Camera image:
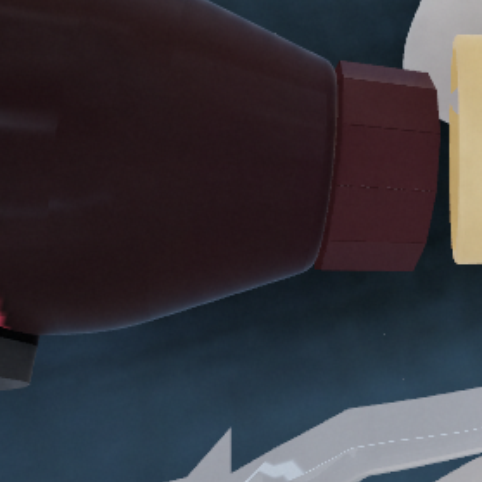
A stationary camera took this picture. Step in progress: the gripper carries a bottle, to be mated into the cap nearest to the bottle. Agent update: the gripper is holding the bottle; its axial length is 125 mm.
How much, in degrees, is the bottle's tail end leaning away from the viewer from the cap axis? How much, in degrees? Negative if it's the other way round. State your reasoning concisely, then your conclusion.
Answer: If it were straight, the bottle would be seen about 90° from end-on
It's seen about 79° from end-on
Its tail end leans 90 - 79 = 11° toward the viewer, so its leading end points away from the viewer
Answer: -11
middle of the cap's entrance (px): [453, 149]
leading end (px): [415, 172]
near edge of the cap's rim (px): [459, 147]
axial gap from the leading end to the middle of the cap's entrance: 7.0 mm
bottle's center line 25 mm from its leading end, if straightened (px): [266, 173]
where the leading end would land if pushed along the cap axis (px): [453, 171]
